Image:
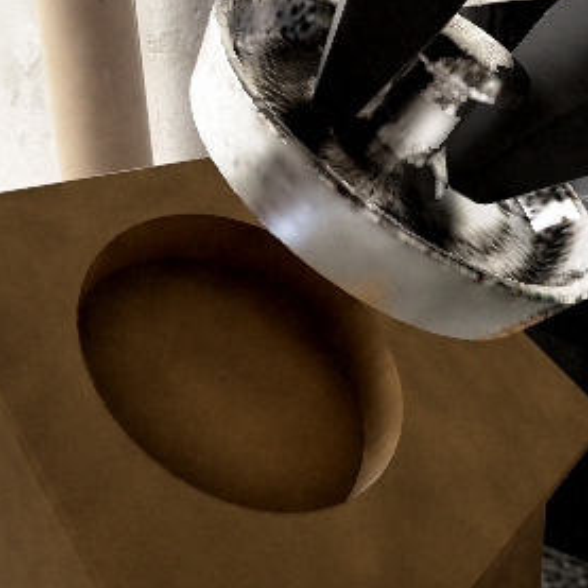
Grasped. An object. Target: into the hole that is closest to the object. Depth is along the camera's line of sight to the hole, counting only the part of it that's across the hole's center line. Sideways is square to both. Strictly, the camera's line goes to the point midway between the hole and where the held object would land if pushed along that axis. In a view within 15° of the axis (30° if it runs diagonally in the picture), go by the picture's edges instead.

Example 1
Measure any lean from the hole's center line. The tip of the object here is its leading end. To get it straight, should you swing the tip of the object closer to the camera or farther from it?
farther
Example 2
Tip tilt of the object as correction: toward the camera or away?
As correction, the tip should be tilted 3° away from the camera.
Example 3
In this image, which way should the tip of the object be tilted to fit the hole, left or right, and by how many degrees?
Right, 4 degrees
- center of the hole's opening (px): (250, 337)
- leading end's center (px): (369, 173)
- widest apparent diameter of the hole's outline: 358 px
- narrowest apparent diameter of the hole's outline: 259 px
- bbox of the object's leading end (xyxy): [186, 46, 534, 343]
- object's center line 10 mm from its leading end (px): (431, 99)
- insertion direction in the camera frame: [-0.39, 0.68, 0.62]
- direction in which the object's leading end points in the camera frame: [-0.47, 0.66, 0.58]
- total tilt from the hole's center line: 5 deg
